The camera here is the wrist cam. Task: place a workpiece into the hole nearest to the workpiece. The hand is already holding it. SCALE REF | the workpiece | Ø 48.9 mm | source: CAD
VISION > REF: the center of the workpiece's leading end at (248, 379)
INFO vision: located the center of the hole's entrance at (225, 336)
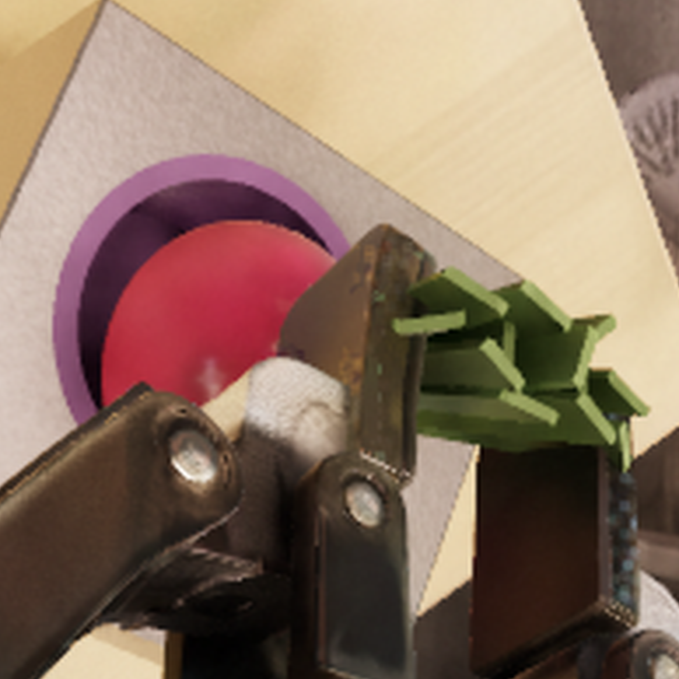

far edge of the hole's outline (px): (354, 320)
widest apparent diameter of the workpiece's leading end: 315 px
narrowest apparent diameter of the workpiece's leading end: 280 px
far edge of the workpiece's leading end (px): (379, 360)
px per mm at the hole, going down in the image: 6.4
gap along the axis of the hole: 5.3 mm
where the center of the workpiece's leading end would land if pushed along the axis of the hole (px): (231, 381)
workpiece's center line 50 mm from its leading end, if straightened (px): (445, 358)
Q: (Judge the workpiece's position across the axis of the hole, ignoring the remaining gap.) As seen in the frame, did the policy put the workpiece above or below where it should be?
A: Below
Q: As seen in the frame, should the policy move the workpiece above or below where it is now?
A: Above
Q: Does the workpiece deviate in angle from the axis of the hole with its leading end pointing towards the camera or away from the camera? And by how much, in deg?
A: away, 2°
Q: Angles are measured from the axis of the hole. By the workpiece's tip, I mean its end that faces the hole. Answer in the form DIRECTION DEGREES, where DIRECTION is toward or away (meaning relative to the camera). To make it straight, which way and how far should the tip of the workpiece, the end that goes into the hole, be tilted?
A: toward 2
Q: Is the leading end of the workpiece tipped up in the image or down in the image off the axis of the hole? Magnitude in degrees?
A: up, 1°
